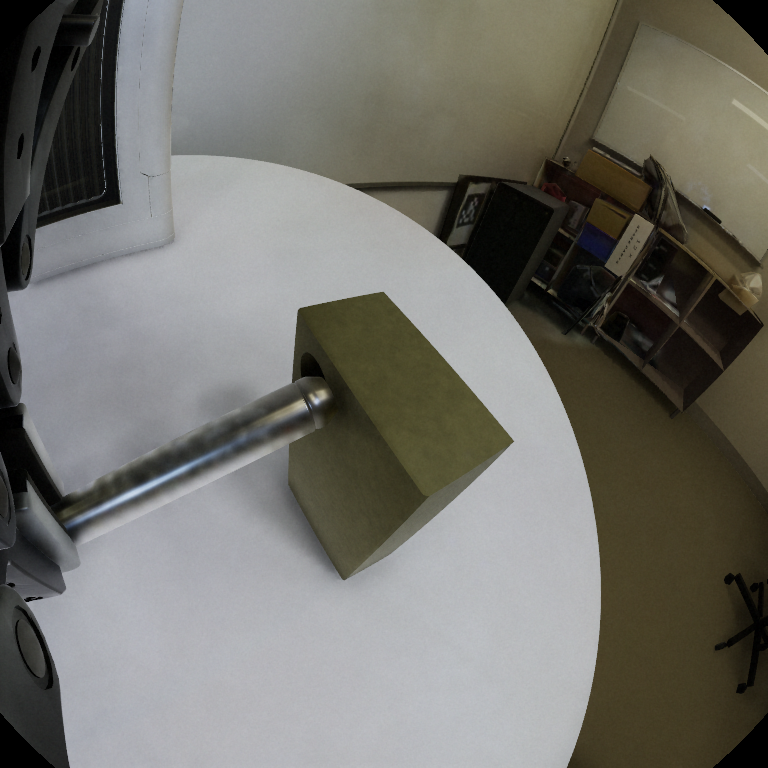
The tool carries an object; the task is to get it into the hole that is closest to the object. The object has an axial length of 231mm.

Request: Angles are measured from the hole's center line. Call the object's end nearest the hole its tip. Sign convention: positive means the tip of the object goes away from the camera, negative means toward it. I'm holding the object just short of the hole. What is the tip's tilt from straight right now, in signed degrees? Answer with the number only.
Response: -8

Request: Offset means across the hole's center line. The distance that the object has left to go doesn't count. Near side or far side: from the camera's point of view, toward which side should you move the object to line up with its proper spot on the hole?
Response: Far side

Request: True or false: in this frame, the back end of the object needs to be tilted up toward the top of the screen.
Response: True

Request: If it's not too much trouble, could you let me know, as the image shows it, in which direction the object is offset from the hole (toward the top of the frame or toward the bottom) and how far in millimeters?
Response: Toward the bottom of the frame, 3.0 mm

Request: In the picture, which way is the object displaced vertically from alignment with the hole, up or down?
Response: Down

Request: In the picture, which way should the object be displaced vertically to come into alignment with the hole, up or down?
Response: Up
